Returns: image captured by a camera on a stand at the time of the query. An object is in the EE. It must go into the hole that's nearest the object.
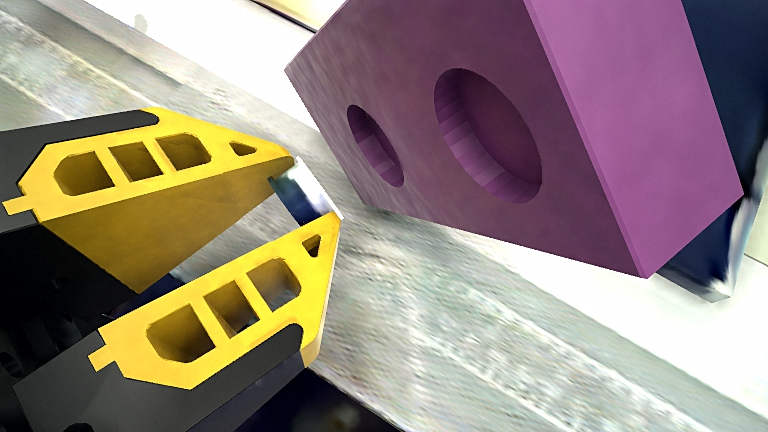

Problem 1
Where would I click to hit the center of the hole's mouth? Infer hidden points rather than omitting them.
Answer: [374, 147]
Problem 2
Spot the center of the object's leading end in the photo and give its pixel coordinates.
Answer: [321, 187]
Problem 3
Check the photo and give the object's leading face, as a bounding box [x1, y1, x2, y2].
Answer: [298, 156, 343, 218]
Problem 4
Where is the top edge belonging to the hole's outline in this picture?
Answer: [348, 106]
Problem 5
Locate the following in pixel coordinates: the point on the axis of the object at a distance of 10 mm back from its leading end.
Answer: [292, 207]
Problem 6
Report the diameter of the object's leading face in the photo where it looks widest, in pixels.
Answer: 77
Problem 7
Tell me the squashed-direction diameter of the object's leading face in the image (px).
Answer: 1
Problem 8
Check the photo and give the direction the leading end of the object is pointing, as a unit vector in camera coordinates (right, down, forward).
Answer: [0.80, -0.59, 0.08]
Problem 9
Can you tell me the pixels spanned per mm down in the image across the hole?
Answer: 3.5
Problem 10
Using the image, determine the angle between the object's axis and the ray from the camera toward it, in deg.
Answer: 89
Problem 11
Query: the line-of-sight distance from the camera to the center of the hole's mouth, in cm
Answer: 14.1 cm
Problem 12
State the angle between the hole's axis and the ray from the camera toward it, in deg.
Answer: 72
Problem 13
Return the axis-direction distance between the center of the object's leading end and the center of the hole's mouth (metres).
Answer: 0.019
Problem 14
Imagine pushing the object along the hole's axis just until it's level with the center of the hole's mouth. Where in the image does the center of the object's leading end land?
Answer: [374, 153]
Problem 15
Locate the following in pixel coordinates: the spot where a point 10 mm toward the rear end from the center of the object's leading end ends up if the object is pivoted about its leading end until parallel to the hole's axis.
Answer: [292, 206]
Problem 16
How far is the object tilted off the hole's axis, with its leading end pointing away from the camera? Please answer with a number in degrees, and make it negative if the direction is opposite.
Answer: -9
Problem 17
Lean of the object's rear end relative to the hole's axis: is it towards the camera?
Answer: No
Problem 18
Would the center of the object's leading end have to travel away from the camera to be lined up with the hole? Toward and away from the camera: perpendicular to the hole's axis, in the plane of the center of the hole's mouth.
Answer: No
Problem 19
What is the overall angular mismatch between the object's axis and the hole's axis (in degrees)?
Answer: 9
